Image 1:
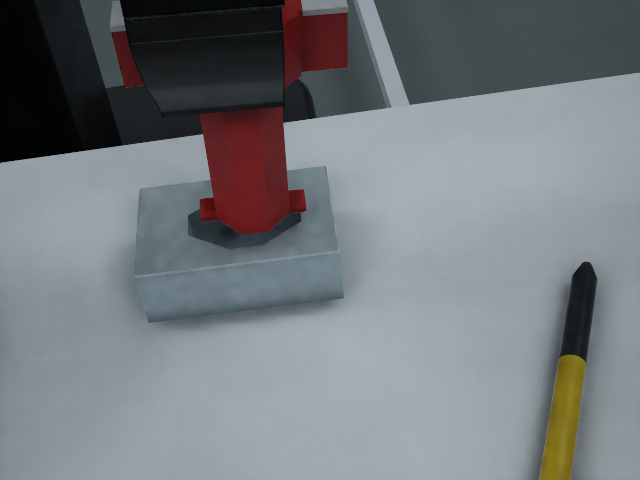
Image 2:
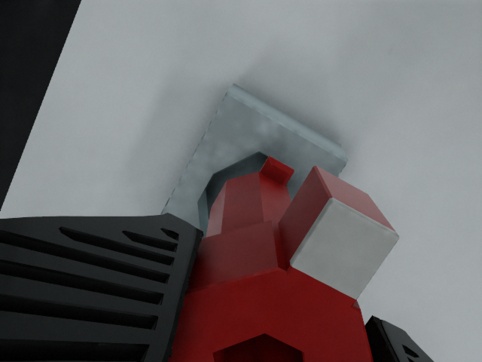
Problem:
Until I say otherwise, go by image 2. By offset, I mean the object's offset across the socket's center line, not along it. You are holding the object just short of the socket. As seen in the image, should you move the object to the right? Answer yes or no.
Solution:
No
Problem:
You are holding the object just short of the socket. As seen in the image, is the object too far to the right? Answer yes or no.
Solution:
Yes
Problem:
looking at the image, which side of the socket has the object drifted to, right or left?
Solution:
right
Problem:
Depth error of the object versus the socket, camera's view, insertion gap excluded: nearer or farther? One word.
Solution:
nearer
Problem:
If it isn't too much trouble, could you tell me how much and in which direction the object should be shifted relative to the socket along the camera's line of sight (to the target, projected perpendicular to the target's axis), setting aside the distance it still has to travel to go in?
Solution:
2.4 mm away from the camera
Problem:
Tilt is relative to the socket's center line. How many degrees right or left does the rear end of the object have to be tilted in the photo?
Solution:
4° left.
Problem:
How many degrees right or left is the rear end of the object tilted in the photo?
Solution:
4° right.
